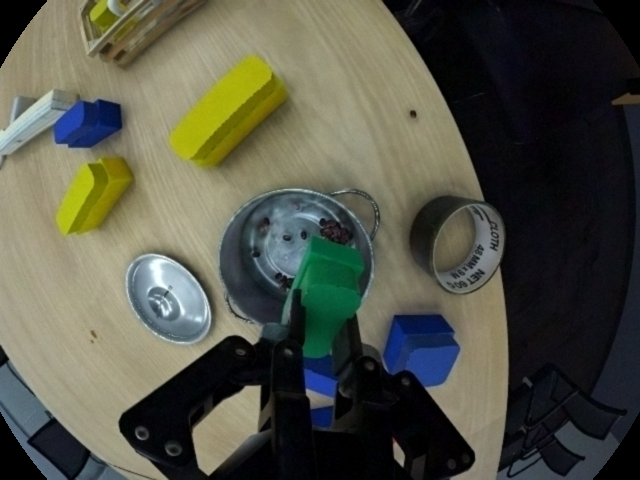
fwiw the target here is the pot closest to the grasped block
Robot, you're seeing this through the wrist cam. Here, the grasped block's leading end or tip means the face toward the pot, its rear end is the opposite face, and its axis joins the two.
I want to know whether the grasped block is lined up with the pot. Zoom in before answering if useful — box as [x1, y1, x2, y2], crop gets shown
[160, 70, 510, 420]
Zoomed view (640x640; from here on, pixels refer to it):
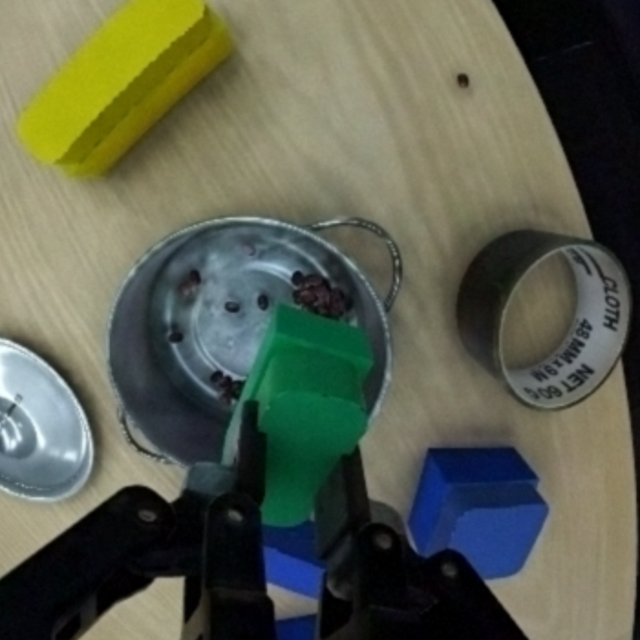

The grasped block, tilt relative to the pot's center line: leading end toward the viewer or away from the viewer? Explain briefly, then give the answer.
Leading end at (290, 388)
30 mm back along its center line: (290, 448)
If it were straight, that would be at (292, 430)
The difference has a component of 19.8 px away from the viewer
At about 2.79 px/mm, that's 19.8 / 2.79 = 7.1 mm
Its rear end leans asin(7.1 / 30) = 14° that way, so its leading end points toward the viewer
So: Toward

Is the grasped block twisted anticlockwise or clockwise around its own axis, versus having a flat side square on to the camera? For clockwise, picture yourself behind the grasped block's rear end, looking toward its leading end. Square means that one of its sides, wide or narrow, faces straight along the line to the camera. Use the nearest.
Clockwise

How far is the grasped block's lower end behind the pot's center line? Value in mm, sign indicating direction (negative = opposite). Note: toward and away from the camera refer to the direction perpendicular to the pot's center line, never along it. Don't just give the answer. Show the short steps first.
Leading end at (290, 388), pot at (245, 366)
Gap along the axis ≈ 23.4 mm
Pushed straight in, it lands at (289, 363)
Its miss has a component of 5.4 px toward the viewer
Scale that way ≈ 2.28 px/mm
Offset = 5.4 / 2.28 = 2.4 mm
So: -2.4

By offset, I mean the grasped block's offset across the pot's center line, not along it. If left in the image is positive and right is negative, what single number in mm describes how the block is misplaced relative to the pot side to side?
-17.4 mm

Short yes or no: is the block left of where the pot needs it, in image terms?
No

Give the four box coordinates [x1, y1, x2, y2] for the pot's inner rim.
[110, 222, 387, 481]

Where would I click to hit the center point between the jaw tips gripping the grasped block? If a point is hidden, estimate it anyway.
(291, 434)

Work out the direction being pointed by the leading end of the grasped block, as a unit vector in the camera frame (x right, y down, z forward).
[-0.01, -0.48, 0.87]
